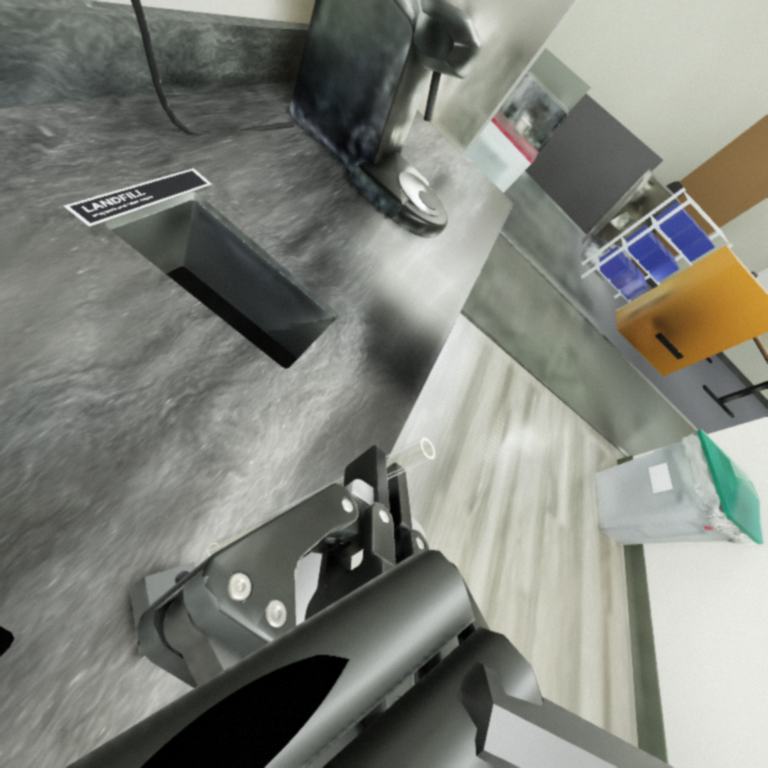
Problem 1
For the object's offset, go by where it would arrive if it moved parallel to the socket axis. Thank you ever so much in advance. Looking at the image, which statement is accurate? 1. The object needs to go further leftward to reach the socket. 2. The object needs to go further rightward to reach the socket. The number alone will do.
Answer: 1

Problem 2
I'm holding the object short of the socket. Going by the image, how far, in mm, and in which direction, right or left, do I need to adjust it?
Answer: 2.7 mm, left

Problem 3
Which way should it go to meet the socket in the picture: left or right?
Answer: Left

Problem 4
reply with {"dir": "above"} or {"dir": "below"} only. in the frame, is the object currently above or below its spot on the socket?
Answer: {"dir": "above"}

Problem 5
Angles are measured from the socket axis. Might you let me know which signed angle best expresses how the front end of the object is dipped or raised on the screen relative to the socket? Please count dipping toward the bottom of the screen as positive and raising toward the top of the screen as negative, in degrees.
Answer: -9°

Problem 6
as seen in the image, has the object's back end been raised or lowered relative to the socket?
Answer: it's been lowered.

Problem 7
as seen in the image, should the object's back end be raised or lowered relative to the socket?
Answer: it should be raised.
